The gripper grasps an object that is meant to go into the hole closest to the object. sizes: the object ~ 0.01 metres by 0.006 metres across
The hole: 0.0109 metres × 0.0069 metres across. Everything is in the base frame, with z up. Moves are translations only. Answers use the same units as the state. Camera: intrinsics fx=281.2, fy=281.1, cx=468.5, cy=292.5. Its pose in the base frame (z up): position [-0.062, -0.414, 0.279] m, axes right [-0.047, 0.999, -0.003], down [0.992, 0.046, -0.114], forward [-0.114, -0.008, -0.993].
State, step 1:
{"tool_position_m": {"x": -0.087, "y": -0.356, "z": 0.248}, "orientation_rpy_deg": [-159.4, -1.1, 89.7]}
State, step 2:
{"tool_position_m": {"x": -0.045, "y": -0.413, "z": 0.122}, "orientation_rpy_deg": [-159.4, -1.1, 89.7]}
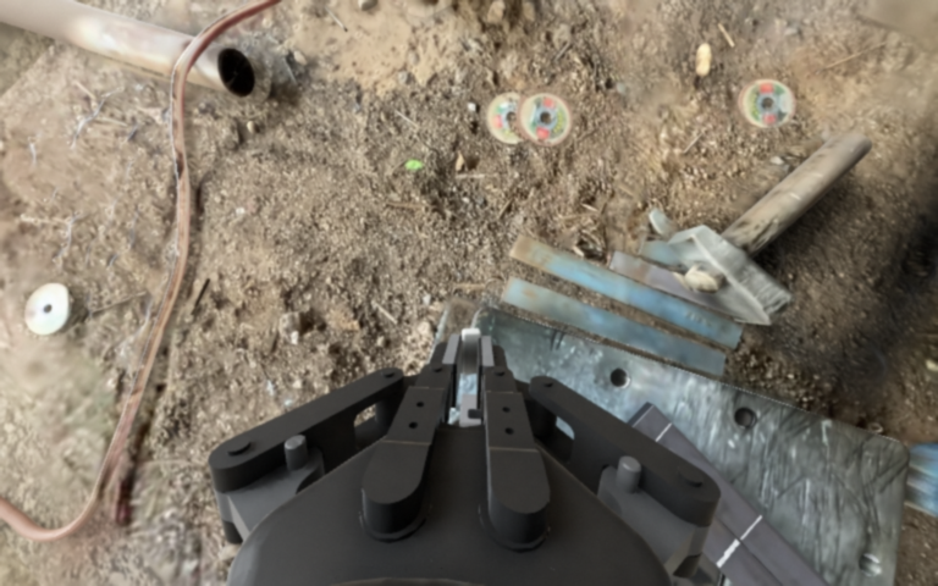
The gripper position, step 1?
{"x": -0.087, "y": -0.356, "z": 0.248}

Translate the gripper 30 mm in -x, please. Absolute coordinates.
{"x": -0.075, "y": -0.413, "z": 0.122}

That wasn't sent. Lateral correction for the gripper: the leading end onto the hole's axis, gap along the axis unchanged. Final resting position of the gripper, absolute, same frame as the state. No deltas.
{"x": -0.042, "y": -0.407, "z": 0.127}
